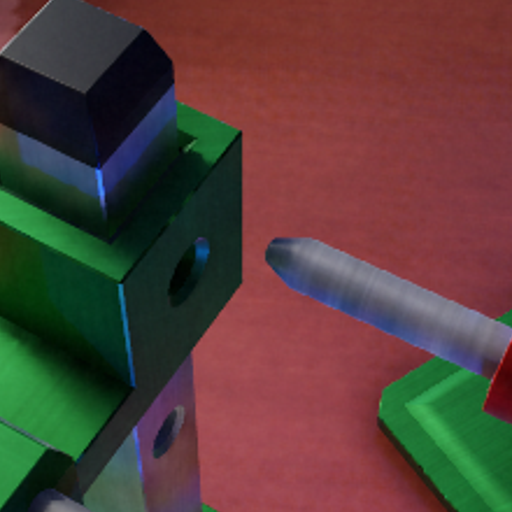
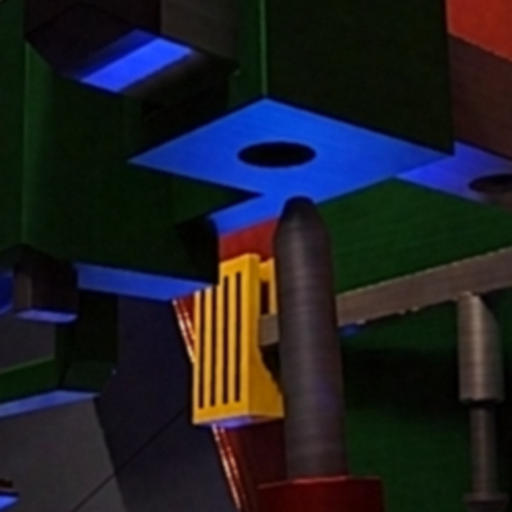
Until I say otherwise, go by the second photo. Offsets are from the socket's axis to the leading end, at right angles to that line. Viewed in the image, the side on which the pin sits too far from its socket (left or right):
Right
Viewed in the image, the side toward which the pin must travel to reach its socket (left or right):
Left
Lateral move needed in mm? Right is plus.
-2.2 mm
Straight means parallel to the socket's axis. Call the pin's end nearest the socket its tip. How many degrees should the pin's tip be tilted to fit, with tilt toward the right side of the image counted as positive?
2.0°
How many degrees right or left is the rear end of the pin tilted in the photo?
2.0° right.
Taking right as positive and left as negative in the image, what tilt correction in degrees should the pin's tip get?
2.0°
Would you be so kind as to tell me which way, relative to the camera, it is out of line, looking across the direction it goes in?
Toward the camera
